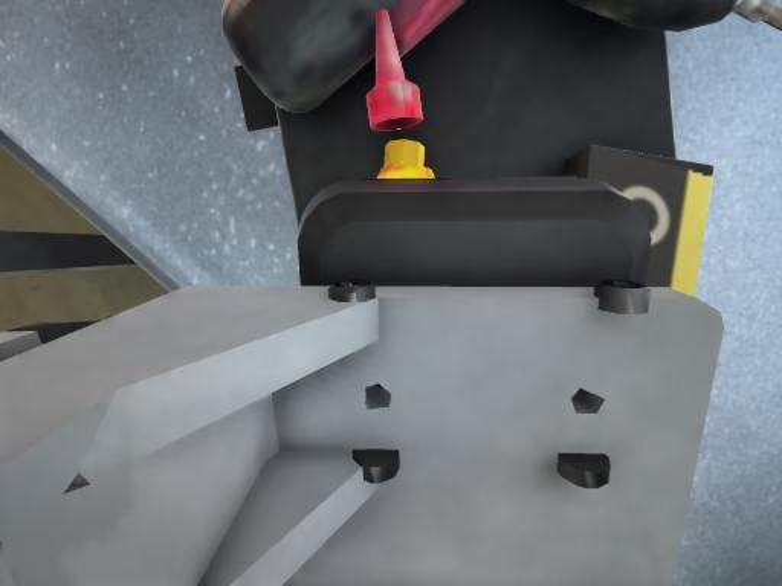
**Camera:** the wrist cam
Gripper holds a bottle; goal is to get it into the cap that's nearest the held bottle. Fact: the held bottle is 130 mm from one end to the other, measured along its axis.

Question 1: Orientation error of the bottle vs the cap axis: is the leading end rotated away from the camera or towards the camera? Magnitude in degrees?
away, 11 degrees

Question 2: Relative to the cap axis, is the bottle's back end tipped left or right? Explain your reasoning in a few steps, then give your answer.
Leading end at (404, 146)
10 mm back along its center line: (403, 172)
If it were straight, that would be at (407, 173)
The difference has a component of 4.3 px left
At about 2.55 px/mm, that's 4.3 / 2.55 = 1.7 mm
Its back end leans asin(1.7 / 10) = 10° that way, so its leading end points right
Answer: left

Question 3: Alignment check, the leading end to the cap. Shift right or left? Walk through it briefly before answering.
Leading end at (404, 146), cap at (396, 123)
Gap along the axis ≈ 8.2 mm
Pushed straight in, it lands at (402, 124)
Its miss has a component of 5.7 px right
Scale that way ≈ 2.62 px/mm
Offset = 5.7 / 2.62 = 2.2 mm
Answer: left
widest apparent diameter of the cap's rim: 44 px
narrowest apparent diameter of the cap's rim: 10 px
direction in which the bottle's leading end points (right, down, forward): [0.05, -1.00, -0.01]
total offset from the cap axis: 4.0 mm
